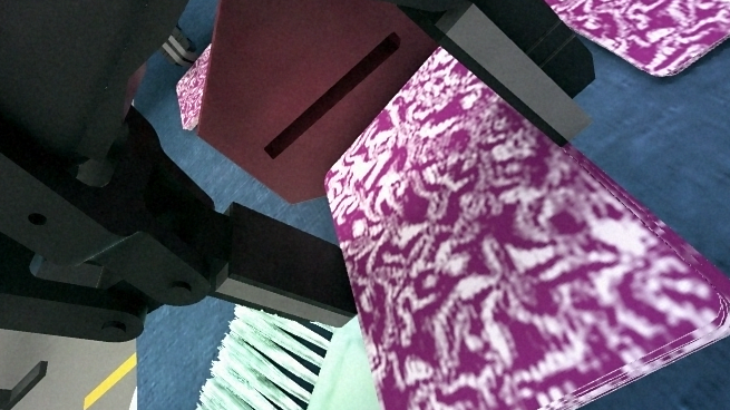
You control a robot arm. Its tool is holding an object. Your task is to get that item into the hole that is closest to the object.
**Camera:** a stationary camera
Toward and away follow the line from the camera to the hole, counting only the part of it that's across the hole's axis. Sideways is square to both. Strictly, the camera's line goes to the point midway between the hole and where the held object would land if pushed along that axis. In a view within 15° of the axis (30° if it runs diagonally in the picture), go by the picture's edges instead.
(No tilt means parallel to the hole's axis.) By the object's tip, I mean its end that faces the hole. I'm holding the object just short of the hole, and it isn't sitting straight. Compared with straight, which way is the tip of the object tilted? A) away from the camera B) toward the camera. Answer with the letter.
B

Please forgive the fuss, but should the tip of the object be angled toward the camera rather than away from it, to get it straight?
No

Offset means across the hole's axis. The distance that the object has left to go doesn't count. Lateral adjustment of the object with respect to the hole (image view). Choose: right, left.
Left

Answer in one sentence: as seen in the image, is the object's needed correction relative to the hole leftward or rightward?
Its needed correction is leftward.

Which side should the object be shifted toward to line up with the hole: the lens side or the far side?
the lens side

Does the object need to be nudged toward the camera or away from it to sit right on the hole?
Toward it

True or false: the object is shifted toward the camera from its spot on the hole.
False

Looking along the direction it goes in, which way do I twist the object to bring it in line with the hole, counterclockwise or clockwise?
Twist it 11.6° clockwise.

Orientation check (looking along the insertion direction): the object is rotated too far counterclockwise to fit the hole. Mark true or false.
True
